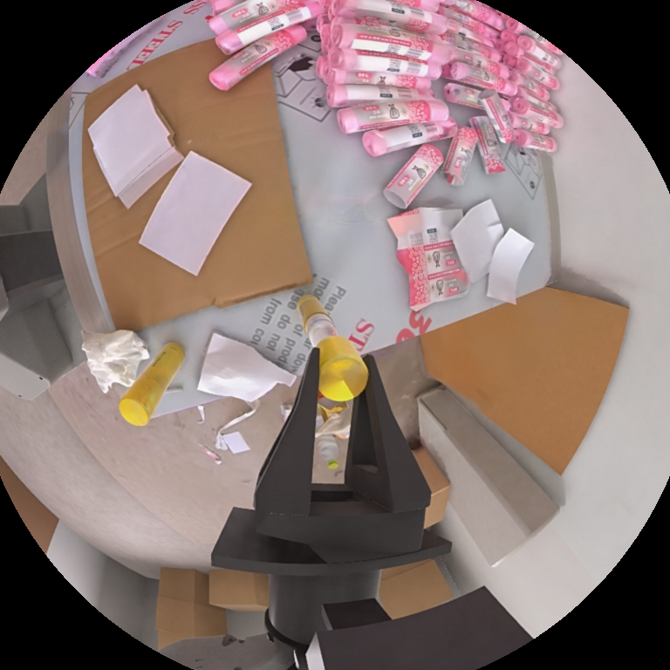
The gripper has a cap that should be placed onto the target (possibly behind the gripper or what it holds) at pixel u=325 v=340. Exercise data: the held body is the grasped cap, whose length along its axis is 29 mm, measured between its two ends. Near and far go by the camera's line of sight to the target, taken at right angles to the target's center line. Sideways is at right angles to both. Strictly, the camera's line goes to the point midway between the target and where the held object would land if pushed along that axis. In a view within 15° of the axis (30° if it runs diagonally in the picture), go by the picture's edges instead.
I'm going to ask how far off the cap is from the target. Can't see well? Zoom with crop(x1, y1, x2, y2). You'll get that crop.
crop(260, 300, 380, 420)
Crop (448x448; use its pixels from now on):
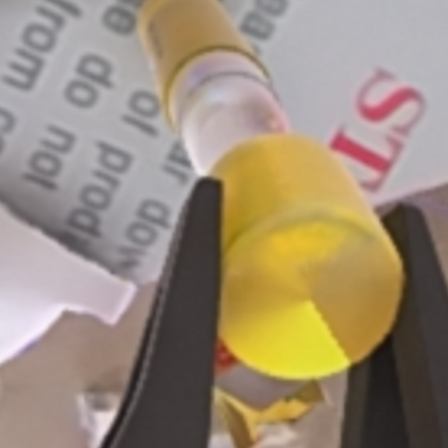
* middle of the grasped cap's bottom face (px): (277, 210)
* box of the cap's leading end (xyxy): [196, 133, 357, 282]
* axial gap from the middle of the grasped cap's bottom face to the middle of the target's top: 33.7 mm
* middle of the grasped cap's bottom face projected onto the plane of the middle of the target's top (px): (238, 133)
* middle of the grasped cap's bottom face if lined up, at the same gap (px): (284, 230)
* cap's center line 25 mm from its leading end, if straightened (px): (319, 291)
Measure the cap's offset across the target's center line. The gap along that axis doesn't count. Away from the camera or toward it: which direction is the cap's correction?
Away from the camera.
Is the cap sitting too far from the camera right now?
No
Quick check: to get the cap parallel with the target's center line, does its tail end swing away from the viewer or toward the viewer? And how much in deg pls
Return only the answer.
away, 4°
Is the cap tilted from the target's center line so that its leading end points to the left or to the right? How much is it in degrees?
right, 3°
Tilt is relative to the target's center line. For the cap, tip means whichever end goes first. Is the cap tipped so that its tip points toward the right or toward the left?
Its tip points toward the right.
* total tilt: 5°
